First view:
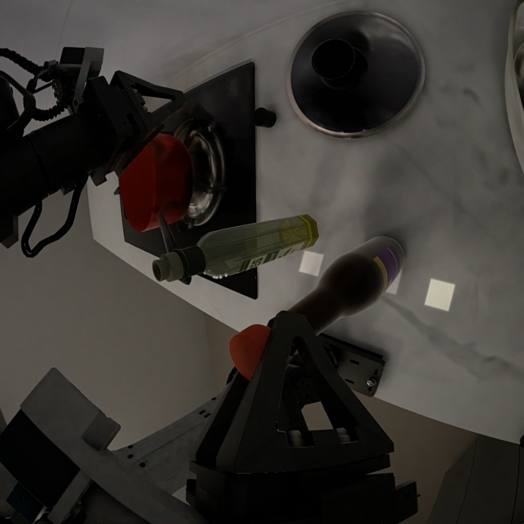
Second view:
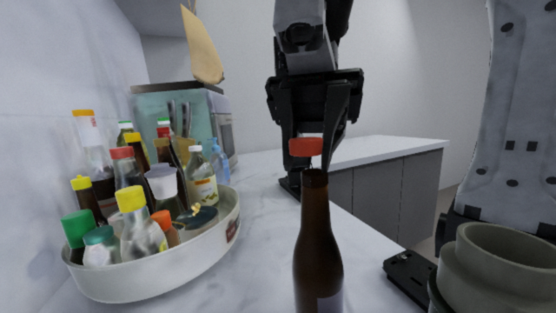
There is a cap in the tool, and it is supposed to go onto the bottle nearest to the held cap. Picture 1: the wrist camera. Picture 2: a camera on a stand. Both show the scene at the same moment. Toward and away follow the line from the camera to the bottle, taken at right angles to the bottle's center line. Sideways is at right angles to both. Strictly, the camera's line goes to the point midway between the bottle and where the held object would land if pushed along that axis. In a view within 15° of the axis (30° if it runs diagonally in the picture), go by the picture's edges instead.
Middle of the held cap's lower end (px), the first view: (267, 348)
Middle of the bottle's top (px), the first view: (280, 338)
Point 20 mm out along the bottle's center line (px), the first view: (257, 354)
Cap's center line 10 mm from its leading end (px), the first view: (254, 357)
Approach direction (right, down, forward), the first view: [0.67, -0.24, 0.70]
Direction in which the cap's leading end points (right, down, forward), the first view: [0.66, -0.28, 0.70]
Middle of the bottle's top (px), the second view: (313, 172)
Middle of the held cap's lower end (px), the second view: (305, 153)
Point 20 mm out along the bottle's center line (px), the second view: (313, 150)
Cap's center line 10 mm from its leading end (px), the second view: (305, 142)
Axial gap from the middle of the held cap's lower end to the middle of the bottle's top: 0.017 m
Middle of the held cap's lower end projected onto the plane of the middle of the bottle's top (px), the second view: (306, 171)
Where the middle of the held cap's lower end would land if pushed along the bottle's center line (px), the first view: (287, 334)
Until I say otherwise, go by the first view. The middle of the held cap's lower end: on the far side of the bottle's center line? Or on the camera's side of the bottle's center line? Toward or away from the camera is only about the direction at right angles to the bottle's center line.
Camera's side
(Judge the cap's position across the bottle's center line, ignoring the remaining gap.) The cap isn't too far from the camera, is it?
No, it isn't.
